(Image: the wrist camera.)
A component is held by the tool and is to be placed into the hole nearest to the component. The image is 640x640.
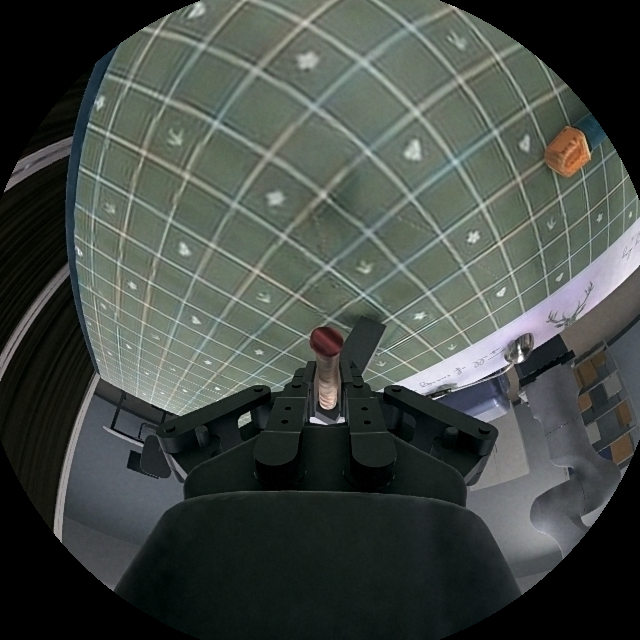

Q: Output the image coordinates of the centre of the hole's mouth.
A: [327, 400]

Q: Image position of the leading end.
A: [328, 402]

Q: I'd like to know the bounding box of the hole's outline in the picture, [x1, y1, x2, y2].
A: [317, 390, 338, 410]

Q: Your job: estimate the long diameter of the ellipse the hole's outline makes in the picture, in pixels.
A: 21 px

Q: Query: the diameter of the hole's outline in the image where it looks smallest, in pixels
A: 19 px

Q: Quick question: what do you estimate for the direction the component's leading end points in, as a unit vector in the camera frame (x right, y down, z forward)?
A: [0.03, 0.70, 0.71]

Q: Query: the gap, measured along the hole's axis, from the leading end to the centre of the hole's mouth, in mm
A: 8.4 mm

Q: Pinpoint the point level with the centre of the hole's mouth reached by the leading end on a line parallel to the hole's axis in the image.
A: [327, 405]

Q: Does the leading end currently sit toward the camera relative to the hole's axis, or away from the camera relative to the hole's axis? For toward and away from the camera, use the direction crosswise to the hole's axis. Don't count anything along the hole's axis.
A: Toward

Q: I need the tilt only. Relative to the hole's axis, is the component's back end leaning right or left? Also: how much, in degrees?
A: Left, 1.2°

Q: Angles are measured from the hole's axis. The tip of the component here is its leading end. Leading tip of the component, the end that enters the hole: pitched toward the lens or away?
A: Toward the lens

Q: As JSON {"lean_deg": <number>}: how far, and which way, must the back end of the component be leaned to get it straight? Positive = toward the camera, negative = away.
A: {"lean_deg": 2.6}

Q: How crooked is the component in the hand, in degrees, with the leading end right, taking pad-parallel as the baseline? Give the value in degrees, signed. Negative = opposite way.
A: -0.2
